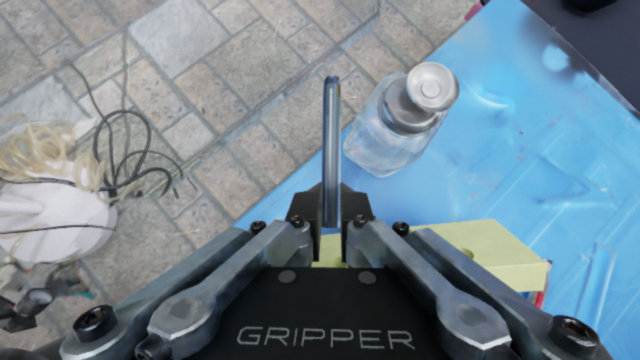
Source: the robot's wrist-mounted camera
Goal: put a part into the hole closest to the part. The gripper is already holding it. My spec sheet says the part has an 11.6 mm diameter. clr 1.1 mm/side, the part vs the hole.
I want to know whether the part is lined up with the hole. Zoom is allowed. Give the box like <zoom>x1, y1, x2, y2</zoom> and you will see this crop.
<zoom>210, 110, 390, 290</zoom>
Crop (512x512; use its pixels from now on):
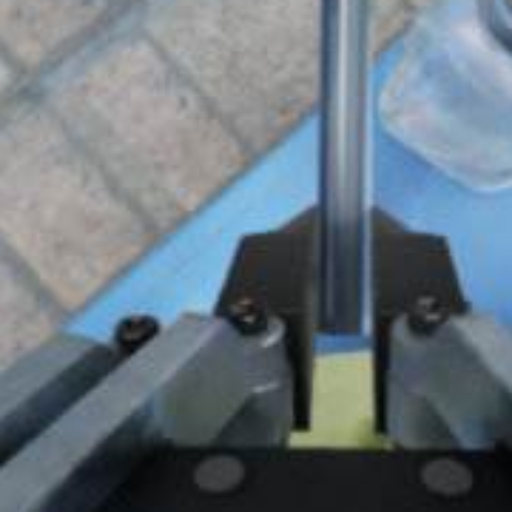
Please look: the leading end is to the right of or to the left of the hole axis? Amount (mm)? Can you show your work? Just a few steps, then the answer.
Leading end at [343, 331], hole at [360, 437]
Gap along the axis ≈ 27.2 mm
Pushed straight in, it lands at [361, 437]
Its miss has a component of 1.2 px to the right
Scale that way ≈ 4.48 px/mm
Offset = 1.2 / 4.48 = 0.3 mm
=> Right, 0.3 mm
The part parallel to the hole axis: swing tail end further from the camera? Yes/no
No
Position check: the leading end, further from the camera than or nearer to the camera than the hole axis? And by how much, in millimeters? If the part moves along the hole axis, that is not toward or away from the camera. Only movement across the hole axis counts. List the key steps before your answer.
Leading end at [343, 331], hole at [360, 437]
Gap along the axis ≈ 27.2 mm
Pushed straight in, it lands at [361, 437]
Its miss has a component of 0.4 px nearer to the camera
Scale that way ≈ 2.93 px/mm
Offset = 0.4 / 2.93 = 0.1 mm
=> Nearer, 0.1 mm
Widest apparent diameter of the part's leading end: 55 px
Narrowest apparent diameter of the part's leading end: 8 px
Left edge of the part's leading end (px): [316, 331]
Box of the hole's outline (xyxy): [329, 417, 391, 459]
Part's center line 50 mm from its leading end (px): [345, 96]
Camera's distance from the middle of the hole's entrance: 16.5 cm
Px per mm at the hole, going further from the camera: 2.9
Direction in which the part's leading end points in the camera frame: [-0.01, 1.00, -0.05]
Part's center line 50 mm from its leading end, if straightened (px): [304, 99]
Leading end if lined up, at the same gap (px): [342, 331]
